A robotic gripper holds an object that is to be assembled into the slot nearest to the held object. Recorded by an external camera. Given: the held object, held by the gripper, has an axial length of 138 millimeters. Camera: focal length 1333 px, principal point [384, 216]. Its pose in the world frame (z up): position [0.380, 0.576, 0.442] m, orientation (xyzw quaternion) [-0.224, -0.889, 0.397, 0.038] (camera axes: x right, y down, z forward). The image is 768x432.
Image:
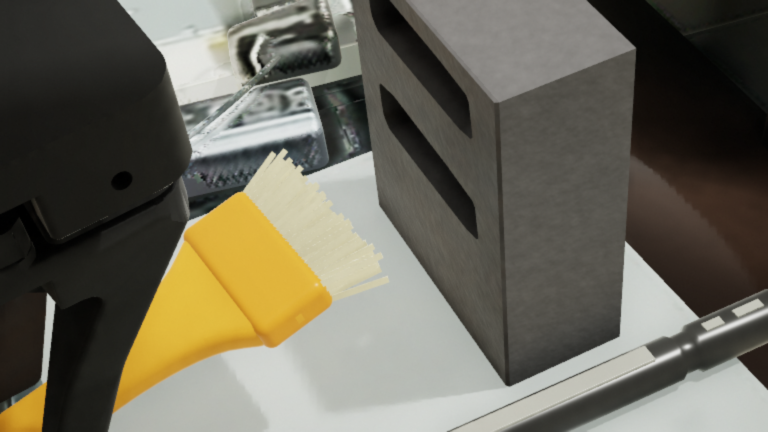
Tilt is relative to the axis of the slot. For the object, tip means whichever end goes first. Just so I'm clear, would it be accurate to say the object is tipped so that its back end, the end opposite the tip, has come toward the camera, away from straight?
No

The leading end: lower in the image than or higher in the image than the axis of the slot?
lower

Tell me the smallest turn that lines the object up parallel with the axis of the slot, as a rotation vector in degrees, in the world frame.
[0, -14, -6]

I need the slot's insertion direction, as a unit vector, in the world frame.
[-1.00, 0.00, 0.00]

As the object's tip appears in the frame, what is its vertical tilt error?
Tip tilted up

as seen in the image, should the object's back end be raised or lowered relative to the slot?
it should be raised.

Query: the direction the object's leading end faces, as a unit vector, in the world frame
[-0.97, -0.11, 0.23]

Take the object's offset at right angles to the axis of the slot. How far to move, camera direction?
1.9 mm away from the camera.

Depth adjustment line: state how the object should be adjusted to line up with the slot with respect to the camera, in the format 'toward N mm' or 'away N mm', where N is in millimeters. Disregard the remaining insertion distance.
away 1.9 mm
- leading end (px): [337, 207]
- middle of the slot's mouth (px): [426, 158]
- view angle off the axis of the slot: 73°
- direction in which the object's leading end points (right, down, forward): [0.79, -0.59, 0.15]
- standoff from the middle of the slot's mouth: 20.2 mm
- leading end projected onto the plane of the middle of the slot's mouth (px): [433, 168]
